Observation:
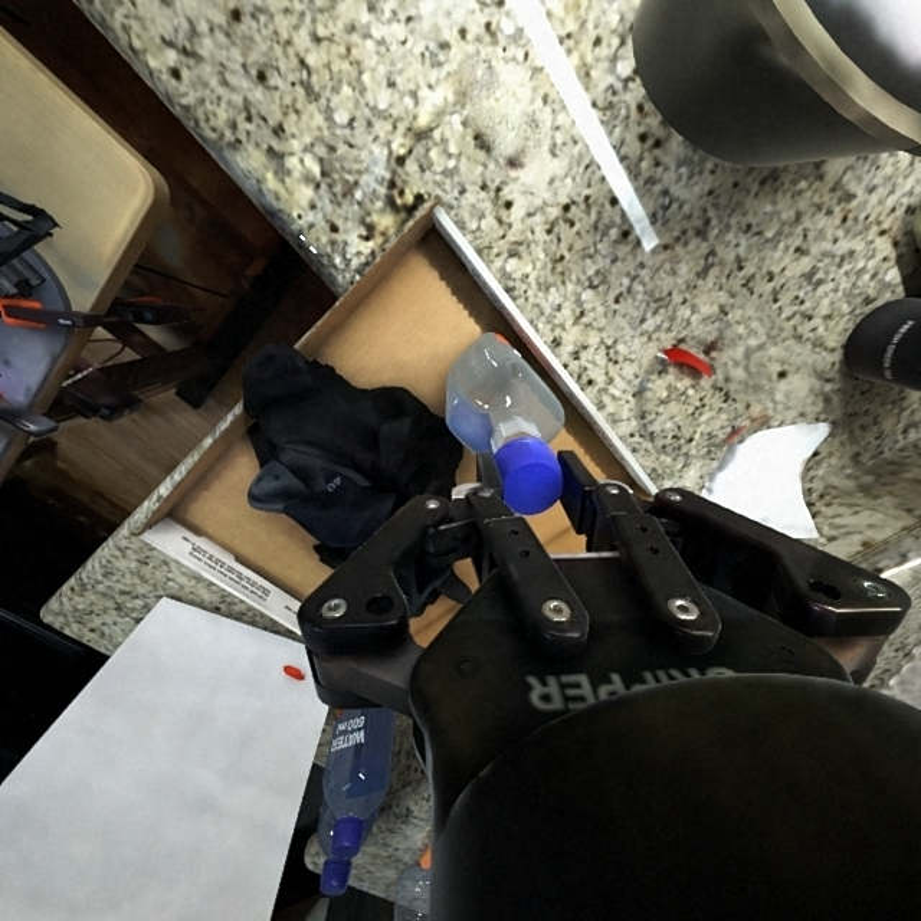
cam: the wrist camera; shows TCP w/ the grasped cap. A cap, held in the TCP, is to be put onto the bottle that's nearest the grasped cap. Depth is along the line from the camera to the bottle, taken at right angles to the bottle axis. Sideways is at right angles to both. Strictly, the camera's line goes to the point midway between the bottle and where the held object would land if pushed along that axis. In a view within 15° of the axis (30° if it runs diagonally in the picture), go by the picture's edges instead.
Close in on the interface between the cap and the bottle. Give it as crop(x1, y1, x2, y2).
crop(440, 420, 590, 570)
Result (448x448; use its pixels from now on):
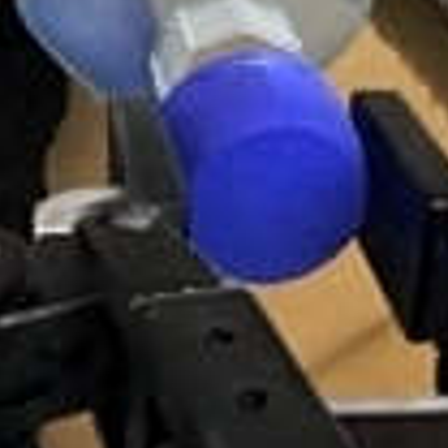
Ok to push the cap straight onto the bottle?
No. Move the cap 1.8 mm to the right and 2.6 mm nearer to the camera. Then slide it straight on.
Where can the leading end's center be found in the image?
(246, 142)
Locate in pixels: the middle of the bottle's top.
(239, 97)
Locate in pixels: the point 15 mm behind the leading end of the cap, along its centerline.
(265, 186)
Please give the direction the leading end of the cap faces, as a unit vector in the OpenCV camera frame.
[-0.04, -0.40, 0.91]
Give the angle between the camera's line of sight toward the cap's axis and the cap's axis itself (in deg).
27 degrees
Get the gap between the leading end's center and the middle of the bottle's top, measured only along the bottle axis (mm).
10.6 mm
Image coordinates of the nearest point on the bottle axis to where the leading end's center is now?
(251, 125)
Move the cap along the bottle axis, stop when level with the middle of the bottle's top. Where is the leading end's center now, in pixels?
(234, 114)
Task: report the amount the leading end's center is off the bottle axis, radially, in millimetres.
3.1 mm
